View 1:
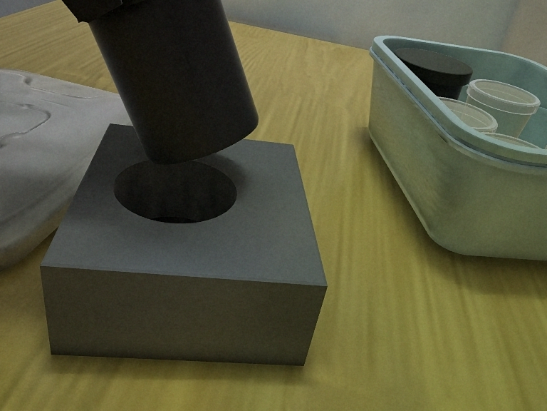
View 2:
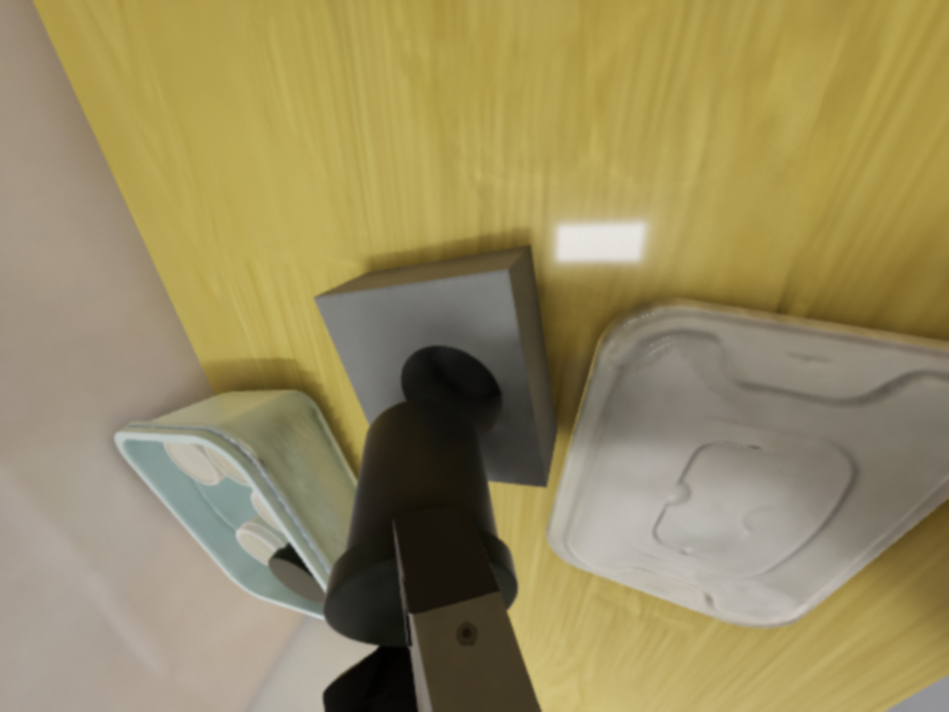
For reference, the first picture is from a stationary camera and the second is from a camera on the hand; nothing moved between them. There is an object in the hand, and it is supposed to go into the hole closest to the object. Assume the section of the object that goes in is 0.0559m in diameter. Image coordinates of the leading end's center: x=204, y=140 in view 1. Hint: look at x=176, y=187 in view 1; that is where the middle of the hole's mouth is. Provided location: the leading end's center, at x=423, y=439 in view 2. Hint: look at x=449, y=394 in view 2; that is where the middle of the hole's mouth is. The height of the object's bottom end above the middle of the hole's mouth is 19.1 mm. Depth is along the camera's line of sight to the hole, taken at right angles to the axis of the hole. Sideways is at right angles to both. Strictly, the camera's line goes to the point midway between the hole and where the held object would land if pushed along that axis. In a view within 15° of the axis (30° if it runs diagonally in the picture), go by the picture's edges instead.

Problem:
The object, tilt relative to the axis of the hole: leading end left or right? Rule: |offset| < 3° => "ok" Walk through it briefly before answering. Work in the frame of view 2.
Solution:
Leading end at x=423, y=439
30 mm back along its center line: x=423, y=490
If it were straight, that would be at x=392, y=486
The difference has a component of 28.5 px right
At about 2.31 px/mm, that's 28.5 / 2.31 = 12.3 mm
Its back end leans asin(12.3 / 30) = 24° that way, so its leading end points left
=> Left
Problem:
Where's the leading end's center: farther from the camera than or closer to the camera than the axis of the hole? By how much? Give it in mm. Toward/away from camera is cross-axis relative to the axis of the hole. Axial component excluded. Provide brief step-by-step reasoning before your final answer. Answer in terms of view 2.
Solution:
View 2: leading end at x=423, y=439, hole at x=449, y=394
View 1: leading end at x=204, y=140, hole at x=176, y=187
Let g be the gap along the axis, d the offset away from view 2's camera, and s the offset to the right in view 2
s ≈ 1.7 mm
In view 2 it looks 26.2 mm out along the axis: 0.68 g + 0.74 d - 0.01 s = 26.2
In view 1 it looks 11.6 mm across the axis (right is positive): 0.71 d - 0.71 s = 11.6
Solving: g = 18.9 mm, d = 18.0 mm
=> 18.0 mm farther
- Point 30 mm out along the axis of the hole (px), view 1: x=180, y=129
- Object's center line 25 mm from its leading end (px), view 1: x=185, y=89
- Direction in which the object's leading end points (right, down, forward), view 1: [0.29, 0.86, 0.43]
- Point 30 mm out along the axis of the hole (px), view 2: x=423, y=432
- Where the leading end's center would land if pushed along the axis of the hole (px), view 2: x=438, y=416
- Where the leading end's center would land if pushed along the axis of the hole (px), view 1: x=201, y=174
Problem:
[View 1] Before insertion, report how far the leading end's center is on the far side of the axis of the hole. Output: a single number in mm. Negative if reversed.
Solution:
14.3
